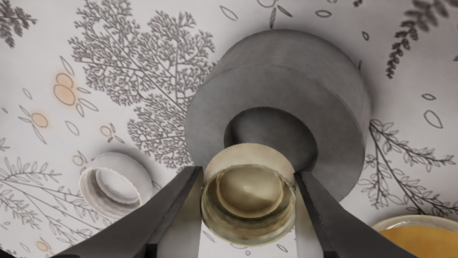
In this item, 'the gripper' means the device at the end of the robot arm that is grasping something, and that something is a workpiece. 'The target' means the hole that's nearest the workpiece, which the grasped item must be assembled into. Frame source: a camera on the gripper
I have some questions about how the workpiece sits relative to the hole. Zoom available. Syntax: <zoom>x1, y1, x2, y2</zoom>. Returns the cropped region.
<zoom>160, 38, 380, 258</zoom>
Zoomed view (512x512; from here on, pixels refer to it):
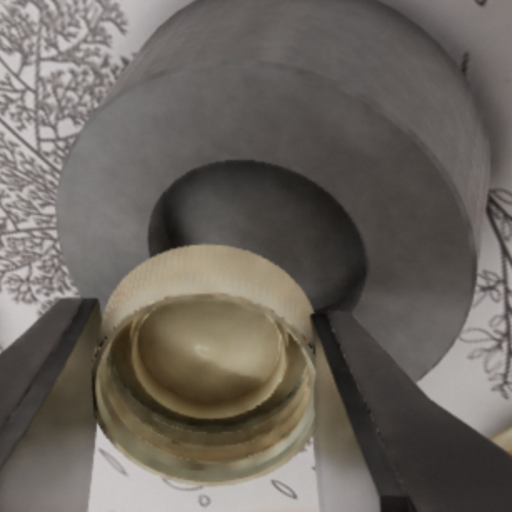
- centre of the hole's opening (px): [254, 257]
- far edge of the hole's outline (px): [221, 334]
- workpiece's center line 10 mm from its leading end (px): [206, 379]
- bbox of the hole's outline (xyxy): [147, 160, 366, 345]
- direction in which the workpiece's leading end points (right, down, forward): [0.07, -0.45, 0.89]
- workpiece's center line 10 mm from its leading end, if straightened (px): [189, 385]
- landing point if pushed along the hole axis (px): [233, 281]
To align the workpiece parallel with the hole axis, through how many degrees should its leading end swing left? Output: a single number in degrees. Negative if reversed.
-11
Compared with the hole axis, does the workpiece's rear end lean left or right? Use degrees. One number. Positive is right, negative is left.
11
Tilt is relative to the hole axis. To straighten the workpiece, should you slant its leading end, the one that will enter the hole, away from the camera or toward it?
toward
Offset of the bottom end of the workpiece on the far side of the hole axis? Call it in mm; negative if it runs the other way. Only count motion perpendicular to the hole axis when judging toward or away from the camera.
5.6
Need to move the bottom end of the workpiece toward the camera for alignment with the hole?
yes
